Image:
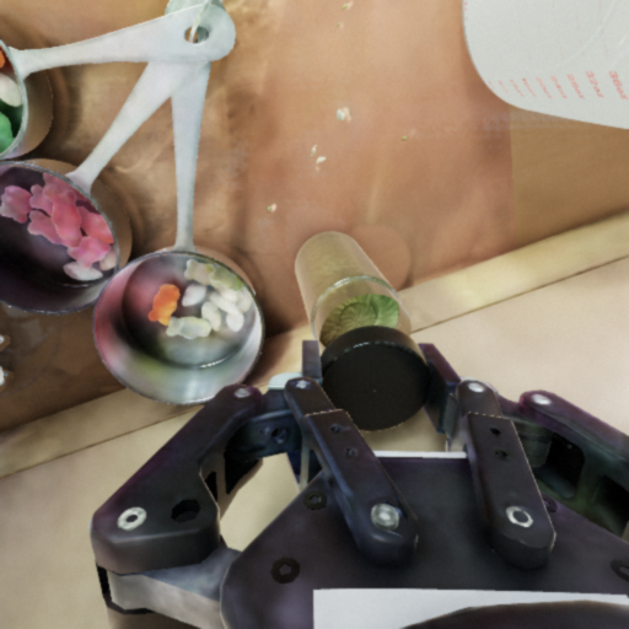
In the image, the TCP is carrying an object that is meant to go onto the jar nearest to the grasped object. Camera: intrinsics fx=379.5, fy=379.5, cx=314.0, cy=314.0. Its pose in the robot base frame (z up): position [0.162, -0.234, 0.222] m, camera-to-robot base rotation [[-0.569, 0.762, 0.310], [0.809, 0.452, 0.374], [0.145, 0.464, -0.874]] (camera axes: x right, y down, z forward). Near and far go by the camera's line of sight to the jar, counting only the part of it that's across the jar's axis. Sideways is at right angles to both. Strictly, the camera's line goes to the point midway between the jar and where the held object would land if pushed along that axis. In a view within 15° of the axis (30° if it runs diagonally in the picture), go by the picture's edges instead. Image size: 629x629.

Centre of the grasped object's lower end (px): (370, 371)
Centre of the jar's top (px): (358, 321)
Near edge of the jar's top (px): (342, 288)
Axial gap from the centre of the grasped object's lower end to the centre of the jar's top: 21.4 mm
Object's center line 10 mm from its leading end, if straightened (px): (376, 386)
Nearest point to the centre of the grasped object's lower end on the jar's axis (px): (371, 347)
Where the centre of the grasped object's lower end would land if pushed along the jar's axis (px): (357, 344)
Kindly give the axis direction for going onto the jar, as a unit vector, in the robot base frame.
[0.00, 0.00, -1.00]
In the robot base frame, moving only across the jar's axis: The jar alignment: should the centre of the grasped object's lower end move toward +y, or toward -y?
-y
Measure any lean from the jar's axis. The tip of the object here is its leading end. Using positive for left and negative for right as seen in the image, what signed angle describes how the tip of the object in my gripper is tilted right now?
-7°
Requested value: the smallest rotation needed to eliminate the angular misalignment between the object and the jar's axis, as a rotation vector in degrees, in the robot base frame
[-6, -5, 0]
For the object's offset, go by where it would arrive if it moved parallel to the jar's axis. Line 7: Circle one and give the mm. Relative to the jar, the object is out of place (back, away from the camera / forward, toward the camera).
Back, away from the camera, 11.0 mm
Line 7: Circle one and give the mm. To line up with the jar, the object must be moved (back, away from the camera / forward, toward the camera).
Forward, toward the camera, 11.0 mm
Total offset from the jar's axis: 12.0 mm
